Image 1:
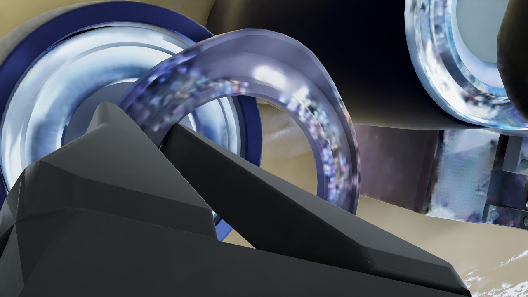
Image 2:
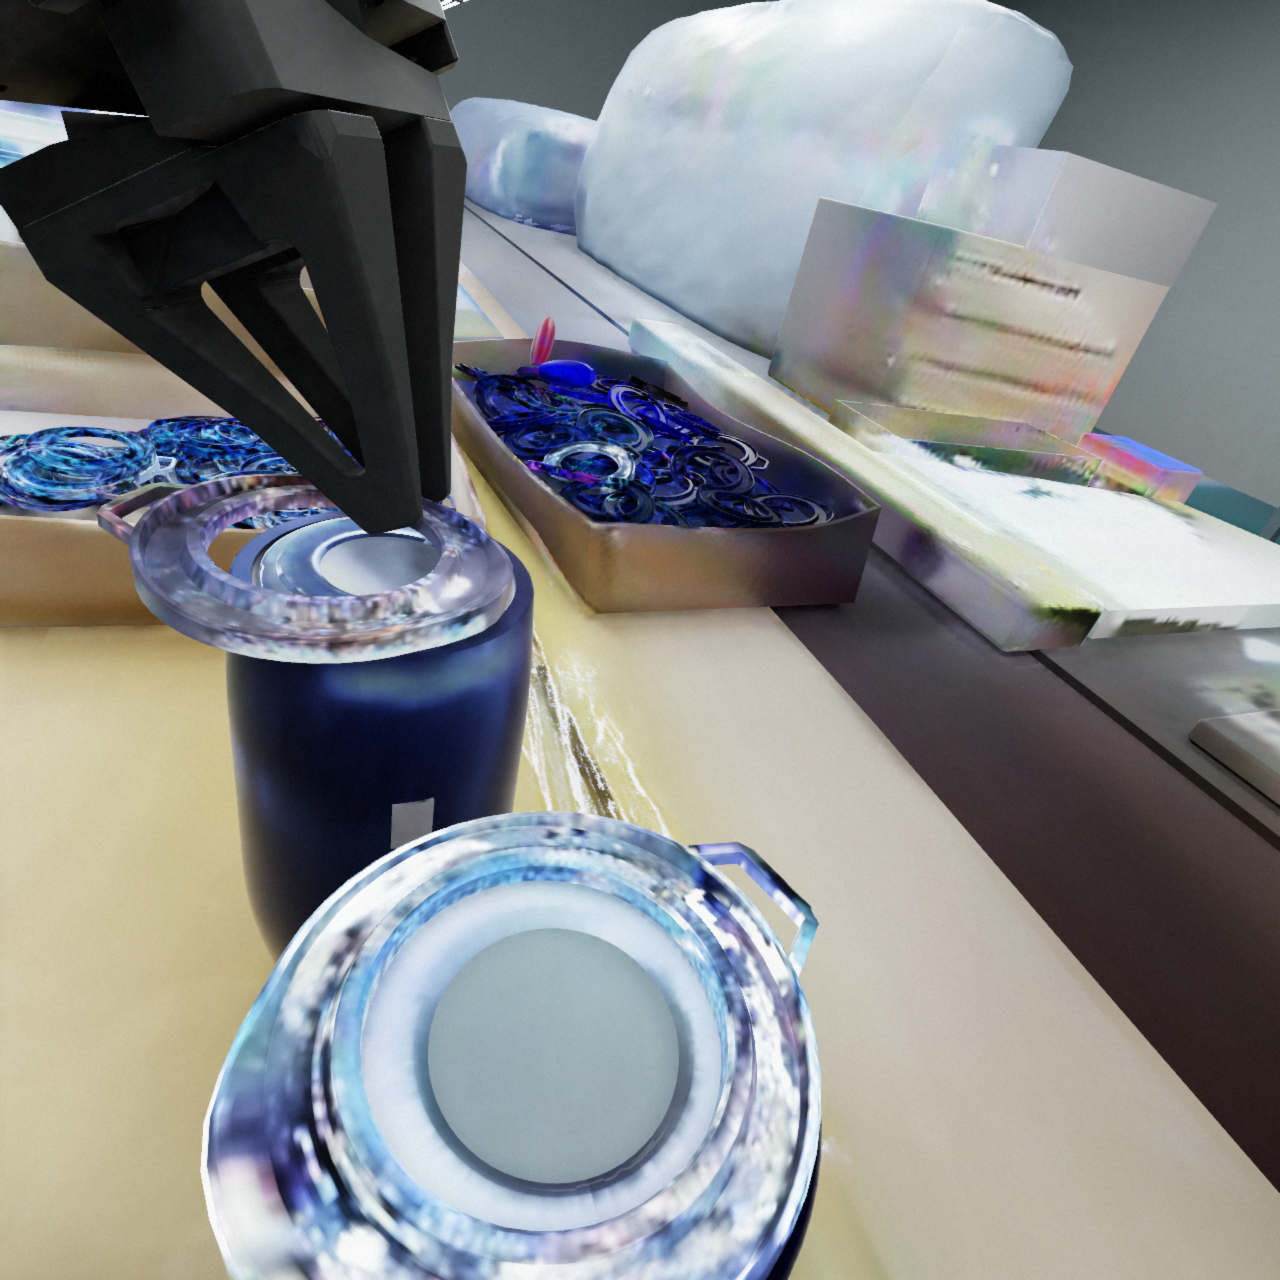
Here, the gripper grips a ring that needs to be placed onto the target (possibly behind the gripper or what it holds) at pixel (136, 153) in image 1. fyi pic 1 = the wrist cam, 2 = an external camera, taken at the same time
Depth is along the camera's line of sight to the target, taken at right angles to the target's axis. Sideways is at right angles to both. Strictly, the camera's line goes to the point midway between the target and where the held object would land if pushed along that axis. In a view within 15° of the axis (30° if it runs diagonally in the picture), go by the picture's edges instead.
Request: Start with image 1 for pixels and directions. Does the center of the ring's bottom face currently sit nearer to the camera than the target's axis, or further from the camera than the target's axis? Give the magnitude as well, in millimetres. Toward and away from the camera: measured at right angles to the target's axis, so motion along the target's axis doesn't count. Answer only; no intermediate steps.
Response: 24.1 mm further
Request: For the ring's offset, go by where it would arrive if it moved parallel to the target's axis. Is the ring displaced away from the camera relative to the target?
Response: Yes
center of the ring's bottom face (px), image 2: (319, 564)
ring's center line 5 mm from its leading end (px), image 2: (319, 543)
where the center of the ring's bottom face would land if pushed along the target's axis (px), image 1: (218, 189)
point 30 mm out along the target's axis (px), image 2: (389, 447)
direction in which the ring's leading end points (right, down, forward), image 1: [-0.43, -0.10, 0.90]
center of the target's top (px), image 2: (386, 562)
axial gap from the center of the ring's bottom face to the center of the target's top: 9.8 mm
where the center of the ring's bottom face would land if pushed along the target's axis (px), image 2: (321, 602)
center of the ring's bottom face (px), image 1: (232, 195)
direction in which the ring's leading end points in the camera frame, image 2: [-0.21, 0.82, 0.53]
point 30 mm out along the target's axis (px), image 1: (172, 169)
